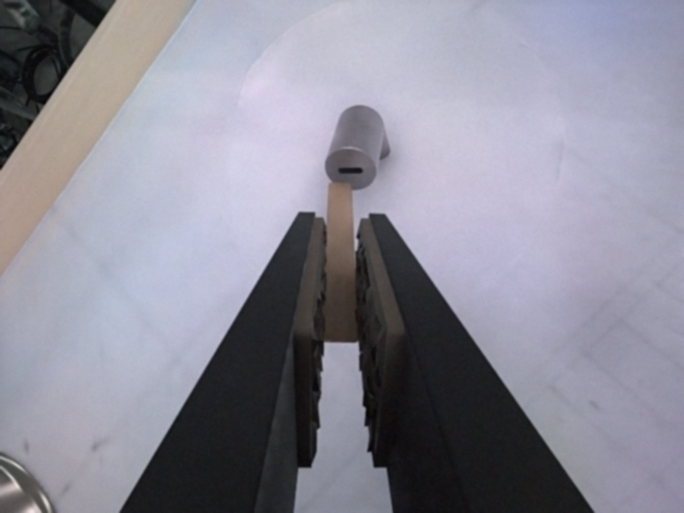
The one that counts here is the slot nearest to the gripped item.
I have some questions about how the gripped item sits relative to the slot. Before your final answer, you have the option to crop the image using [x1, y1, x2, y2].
[260, 140, 380, 260]
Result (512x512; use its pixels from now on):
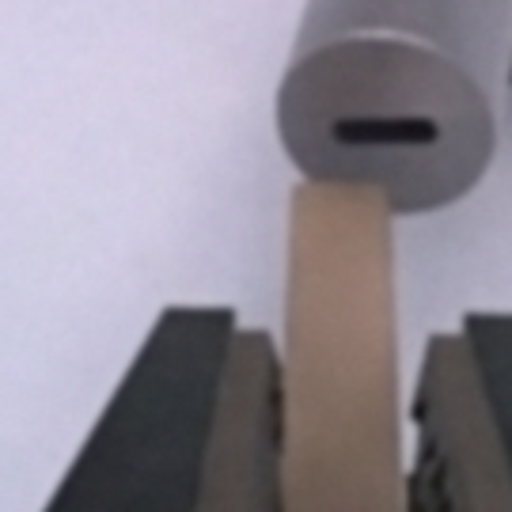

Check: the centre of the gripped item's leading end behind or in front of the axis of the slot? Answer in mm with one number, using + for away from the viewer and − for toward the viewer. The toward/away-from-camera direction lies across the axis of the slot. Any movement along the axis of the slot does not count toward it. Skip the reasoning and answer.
3.9

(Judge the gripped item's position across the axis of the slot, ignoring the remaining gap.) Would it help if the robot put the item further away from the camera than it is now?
No

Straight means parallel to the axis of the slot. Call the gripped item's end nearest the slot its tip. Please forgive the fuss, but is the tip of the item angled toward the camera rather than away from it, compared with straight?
No

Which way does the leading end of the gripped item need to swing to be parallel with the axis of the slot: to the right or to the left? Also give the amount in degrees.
Right, 8°

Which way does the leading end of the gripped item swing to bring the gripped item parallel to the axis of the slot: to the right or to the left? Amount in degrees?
Right, 8°

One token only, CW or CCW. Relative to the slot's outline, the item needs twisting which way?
CCW

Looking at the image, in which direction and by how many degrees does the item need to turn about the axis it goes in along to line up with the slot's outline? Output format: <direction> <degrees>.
counterclockwise 12

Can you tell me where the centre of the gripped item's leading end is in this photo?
x=340, y=189

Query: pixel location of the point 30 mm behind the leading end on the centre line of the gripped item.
x=341, y=429

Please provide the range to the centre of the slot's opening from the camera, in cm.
12.0 cm

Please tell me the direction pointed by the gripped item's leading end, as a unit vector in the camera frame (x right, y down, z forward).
[-0.01, -0.72, 0.70]

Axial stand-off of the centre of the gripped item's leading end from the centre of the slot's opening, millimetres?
4.0 mm

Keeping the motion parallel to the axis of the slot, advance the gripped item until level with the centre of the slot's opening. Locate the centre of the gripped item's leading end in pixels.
x=348, y=157

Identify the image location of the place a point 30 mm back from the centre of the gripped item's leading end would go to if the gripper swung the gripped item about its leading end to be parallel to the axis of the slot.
x=267, y=468
